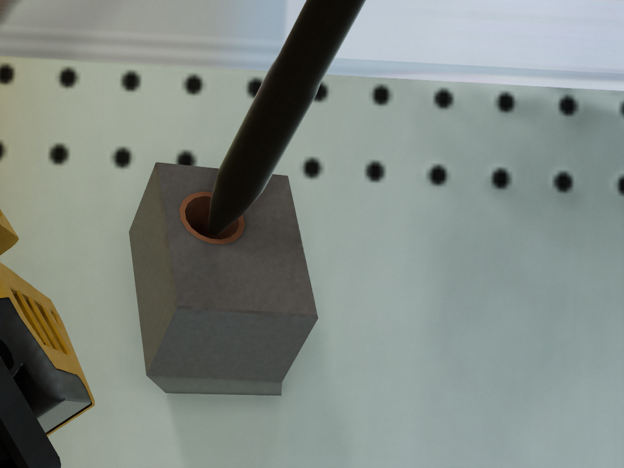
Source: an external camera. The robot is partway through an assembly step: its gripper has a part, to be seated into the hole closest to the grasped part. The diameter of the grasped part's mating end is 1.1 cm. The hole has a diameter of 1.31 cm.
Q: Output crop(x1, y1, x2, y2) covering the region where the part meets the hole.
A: crop(130, 110, 340, 320)
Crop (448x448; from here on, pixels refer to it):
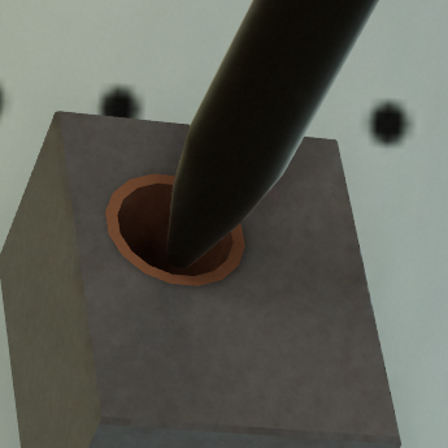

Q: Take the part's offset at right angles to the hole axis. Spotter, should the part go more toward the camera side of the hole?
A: No

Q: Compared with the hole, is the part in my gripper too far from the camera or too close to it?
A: It's too close to the camera.

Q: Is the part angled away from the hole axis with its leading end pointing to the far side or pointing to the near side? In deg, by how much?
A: near side, 3°

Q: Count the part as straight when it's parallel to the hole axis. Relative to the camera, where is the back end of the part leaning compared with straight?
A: Away from the camera
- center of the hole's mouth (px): (175, 229)
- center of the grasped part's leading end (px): (179, 257)
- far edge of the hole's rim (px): (193, 190)
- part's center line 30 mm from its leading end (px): (278, 67)
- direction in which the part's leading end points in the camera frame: [-0.38, 0.65, 0.66]
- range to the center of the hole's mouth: 35.0 cm
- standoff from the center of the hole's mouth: 1.2 mm
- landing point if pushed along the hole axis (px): (176, 264)
